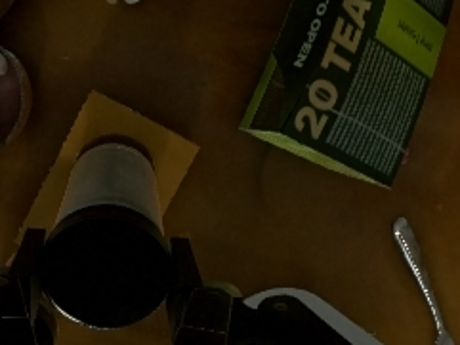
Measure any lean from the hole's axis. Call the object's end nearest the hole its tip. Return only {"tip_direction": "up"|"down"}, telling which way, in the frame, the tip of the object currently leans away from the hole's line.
{"tip_direction": "up"}
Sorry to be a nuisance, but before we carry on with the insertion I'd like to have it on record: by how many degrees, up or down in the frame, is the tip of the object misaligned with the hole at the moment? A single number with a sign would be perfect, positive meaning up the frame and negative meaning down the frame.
+11°
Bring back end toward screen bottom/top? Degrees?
Toward screen top, 11°
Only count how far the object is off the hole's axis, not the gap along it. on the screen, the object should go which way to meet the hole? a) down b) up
b
